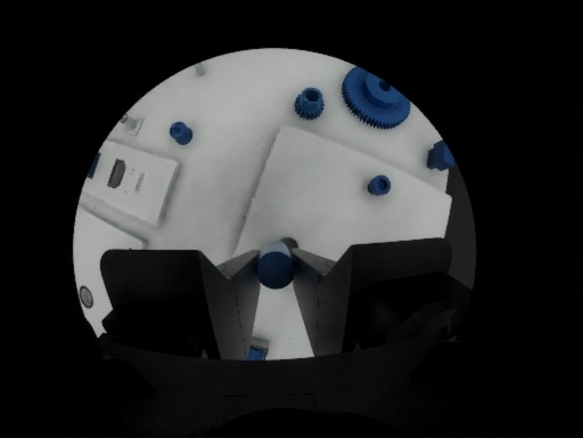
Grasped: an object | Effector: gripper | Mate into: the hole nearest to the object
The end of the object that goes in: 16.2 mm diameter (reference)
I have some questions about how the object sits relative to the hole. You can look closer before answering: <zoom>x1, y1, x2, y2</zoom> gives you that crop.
<zoom>220, 180, 340, 300</zoom>
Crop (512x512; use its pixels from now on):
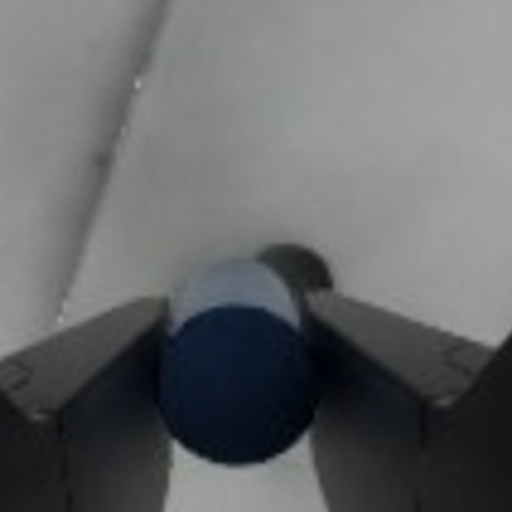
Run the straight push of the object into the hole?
Not yet. Shift the object 7.5 mm right and 1.4 mm up in the image. Then slide it straight in.
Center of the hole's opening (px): (287, 300)
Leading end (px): (237, 312)
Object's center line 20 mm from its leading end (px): (237, 334)
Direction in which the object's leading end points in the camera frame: [-0.07, 0.01, 1.00]
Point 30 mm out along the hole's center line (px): (298, 325)
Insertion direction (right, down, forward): [-0.06, 0.04, 1.00]
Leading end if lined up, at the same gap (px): (288, 302)
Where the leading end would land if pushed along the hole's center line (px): (237, 309)
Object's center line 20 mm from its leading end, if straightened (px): (236, 329)
